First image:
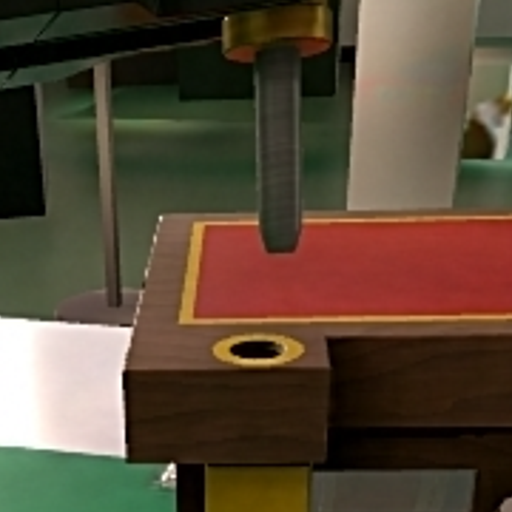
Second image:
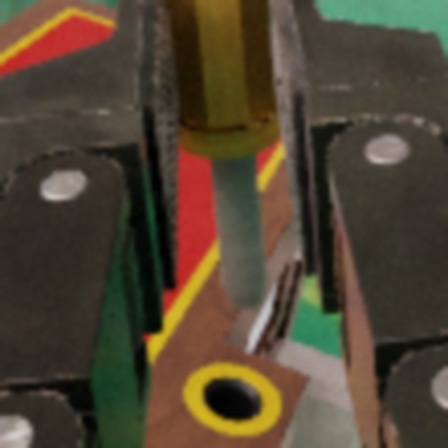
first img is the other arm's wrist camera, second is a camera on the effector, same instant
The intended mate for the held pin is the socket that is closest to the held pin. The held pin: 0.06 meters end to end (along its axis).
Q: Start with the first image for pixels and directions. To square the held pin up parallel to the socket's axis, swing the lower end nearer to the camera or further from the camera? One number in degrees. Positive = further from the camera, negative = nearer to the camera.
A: 16
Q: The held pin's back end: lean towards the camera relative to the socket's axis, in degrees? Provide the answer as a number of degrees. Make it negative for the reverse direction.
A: -16
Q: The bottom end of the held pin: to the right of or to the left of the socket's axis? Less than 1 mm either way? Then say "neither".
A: Right
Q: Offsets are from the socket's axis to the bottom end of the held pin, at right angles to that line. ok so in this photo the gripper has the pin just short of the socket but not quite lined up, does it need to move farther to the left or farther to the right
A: farther to the left
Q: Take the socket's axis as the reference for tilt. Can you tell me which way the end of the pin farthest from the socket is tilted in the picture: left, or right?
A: Left
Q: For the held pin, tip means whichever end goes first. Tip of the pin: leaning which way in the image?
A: Right
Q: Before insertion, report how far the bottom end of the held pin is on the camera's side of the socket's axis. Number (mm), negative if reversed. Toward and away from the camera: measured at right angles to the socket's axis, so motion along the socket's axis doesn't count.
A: -1.8
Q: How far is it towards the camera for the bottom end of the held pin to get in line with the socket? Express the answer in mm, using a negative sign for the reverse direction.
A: 1.8
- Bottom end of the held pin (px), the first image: (281, 253)
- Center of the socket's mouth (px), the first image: (258, 349)
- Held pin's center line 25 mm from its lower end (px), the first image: (277, 42)
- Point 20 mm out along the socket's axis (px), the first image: (261, 197)
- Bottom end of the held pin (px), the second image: (246, 301)
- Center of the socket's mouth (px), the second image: (233, 398)
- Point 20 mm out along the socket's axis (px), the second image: (263, 268)
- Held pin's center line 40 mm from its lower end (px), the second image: (219, 15)
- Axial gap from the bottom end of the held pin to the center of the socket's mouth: 12.5 mm
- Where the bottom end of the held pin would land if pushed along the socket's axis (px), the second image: (227, 379)
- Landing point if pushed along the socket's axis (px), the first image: (278, 345)
